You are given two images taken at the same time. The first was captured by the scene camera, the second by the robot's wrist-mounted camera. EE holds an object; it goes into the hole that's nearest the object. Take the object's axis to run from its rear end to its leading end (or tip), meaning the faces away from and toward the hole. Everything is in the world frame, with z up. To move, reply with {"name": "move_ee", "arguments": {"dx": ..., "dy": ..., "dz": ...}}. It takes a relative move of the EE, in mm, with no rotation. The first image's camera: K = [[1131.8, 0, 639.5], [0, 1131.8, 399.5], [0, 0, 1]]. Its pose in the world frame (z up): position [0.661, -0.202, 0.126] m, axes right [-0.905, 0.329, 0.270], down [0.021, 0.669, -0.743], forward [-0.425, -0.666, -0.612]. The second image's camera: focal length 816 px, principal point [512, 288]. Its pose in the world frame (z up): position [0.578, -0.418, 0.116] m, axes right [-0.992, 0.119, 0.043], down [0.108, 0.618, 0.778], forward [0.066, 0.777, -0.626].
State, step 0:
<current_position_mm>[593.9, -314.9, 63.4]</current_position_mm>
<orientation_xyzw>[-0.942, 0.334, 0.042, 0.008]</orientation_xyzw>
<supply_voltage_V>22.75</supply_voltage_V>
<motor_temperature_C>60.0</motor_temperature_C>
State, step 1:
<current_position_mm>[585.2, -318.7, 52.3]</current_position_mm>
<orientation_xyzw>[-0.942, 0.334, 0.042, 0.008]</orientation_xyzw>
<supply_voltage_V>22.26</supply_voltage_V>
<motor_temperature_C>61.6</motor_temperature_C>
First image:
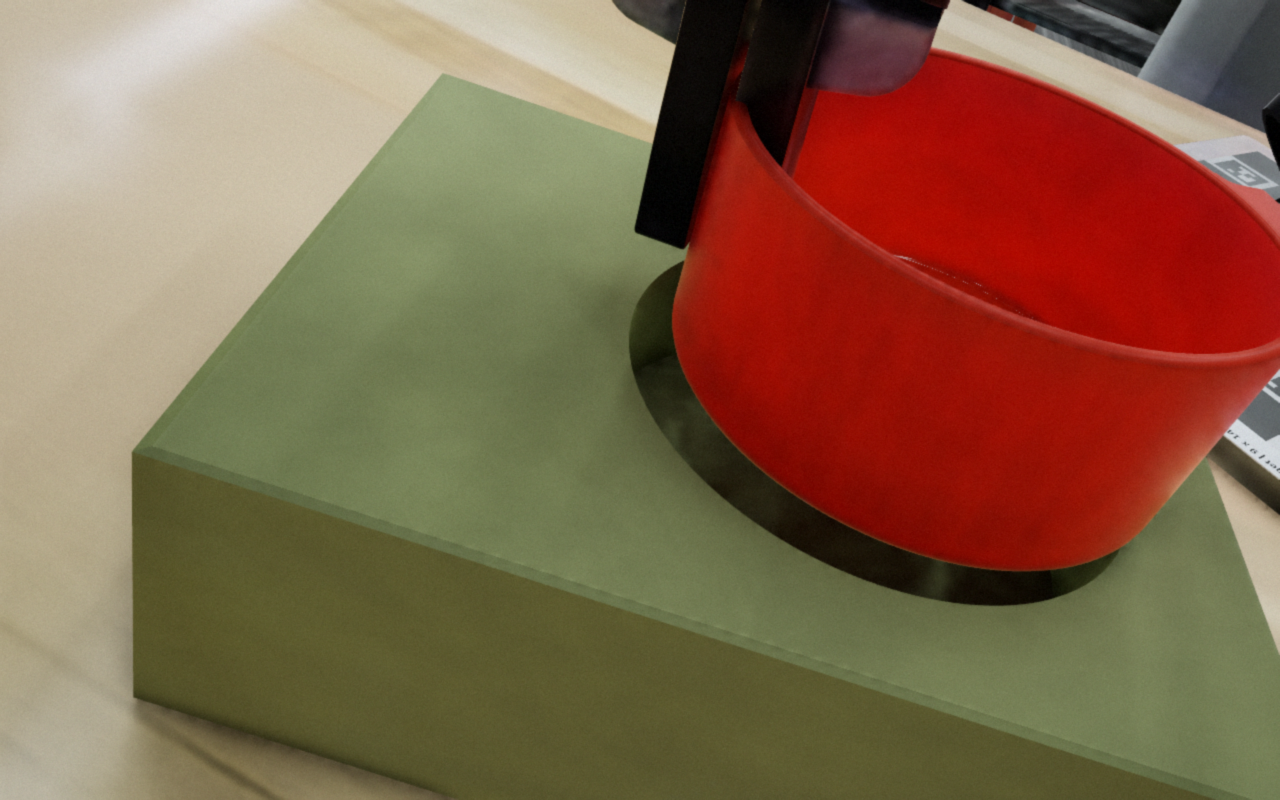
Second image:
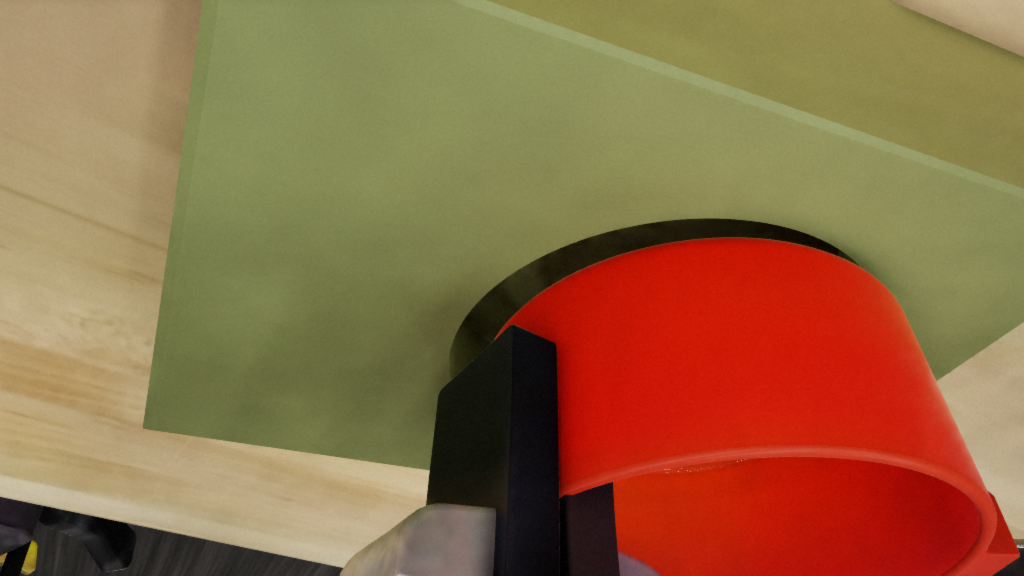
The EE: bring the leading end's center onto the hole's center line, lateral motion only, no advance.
{"name": "move_ee", "arguments": {"dx": 4.1, "dy": 0.1, "dz": 0.0}}
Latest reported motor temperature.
61.6 C
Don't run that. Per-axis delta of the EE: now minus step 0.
[-8.7, -3.8, -11.1]
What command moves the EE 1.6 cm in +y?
{"name": "move_ee", "arguments": {"dx": 0.0, "dy": 16.0, "dz": 0.0}}
